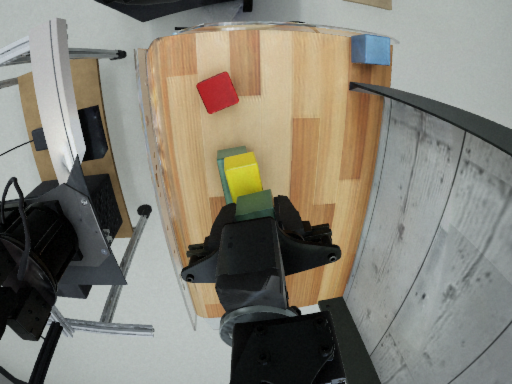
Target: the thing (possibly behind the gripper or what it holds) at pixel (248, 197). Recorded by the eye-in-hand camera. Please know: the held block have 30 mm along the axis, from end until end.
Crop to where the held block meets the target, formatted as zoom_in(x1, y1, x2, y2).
zoom_in(190, 140, 310, 260)
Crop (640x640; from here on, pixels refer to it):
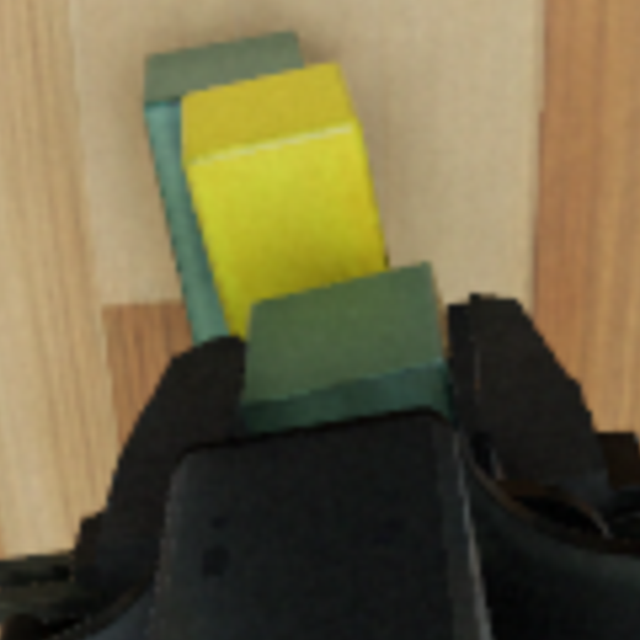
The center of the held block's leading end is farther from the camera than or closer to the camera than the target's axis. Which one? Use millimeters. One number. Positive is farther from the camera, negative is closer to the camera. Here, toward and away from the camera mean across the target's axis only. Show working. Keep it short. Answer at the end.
Leading end at [362, 358], target at [310, 306]
Gap along the axis ≈ 8.1 mm
Pushed straight on, it lands at [355, 332]
Its miss has a component of 35.6 px farther from the camera
Scale that way ≈ 5.33 px/mm
Offset = 35.6 / 5.33 = 6.7 mm
Answer: 6.7
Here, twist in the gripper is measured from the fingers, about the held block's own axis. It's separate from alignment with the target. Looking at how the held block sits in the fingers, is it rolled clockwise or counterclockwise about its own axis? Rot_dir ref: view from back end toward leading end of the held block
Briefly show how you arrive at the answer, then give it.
Across its leading end, its midline runs from [273, 378] to [452, 337]
Square in the fingers, that would run from [271, 373] to [453, 342]
So it's rolled about 4° counterclockwise
Answer: counterclockwise
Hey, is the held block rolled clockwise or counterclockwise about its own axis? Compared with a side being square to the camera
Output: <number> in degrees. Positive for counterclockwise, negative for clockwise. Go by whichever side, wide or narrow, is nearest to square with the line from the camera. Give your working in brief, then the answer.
Across its leading end, its midline runs from [273, 378] to [452, 337]
Square to the camera, that would run from [269, 361] to [454, 354]
So it's rolled about 13° counterclockwise
Answer: 13
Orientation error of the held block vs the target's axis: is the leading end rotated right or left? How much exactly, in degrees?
right, 6 degrees
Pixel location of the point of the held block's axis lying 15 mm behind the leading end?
[363, 410]
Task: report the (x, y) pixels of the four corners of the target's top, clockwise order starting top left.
[179, 159], [360, 117], [425, 435], [266, 471]
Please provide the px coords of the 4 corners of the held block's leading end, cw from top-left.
[246, 300], [431, 256], [471, 412], [298, 451]
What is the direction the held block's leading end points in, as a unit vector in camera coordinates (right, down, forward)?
[-0.01, -0.47, 0.88]
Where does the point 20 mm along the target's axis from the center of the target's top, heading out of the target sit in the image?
[322, 371]
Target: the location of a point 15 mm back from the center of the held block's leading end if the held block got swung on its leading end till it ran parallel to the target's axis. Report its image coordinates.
[374, 409]
